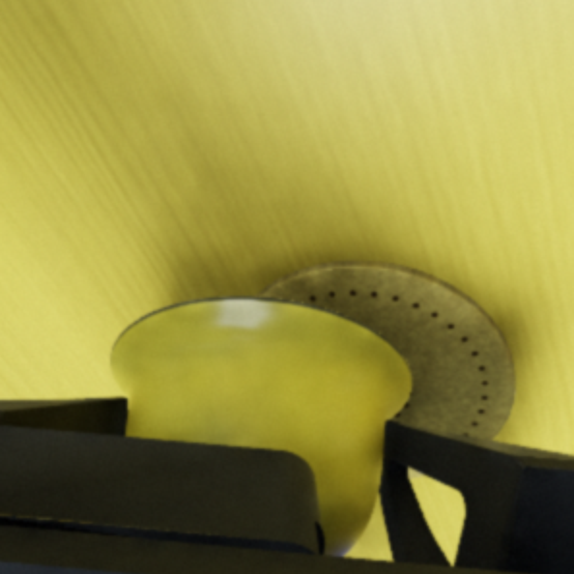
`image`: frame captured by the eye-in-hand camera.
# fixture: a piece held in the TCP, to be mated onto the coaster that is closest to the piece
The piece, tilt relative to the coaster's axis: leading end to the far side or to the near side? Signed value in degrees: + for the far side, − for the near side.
-18

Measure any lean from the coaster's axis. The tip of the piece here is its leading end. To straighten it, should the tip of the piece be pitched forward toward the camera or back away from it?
The tip should be pitched back away from the camera.

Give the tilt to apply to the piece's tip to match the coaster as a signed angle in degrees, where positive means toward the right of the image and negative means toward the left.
+12°

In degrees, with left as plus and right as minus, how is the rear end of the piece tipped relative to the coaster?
-12°

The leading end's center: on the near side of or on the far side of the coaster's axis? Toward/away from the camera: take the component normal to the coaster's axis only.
near side

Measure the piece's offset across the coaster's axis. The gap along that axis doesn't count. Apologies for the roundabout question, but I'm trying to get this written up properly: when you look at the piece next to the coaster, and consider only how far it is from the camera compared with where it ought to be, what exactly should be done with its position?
Move it farther from the camera

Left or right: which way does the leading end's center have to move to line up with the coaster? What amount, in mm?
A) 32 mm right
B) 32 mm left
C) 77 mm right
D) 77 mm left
A

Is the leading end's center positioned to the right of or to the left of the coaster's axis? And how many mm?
left, 32 mm
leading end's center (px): (258, 383)
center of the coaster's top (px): (358, 390)
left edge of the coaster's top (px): (223, 356)
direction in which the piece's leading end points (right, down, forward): [0.08, -0.84, 0.53]
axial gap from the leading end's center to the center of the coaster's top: 18 mm
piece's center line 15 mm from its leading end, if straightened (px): (245, 418)
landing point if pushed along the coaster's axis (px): (271, 347)
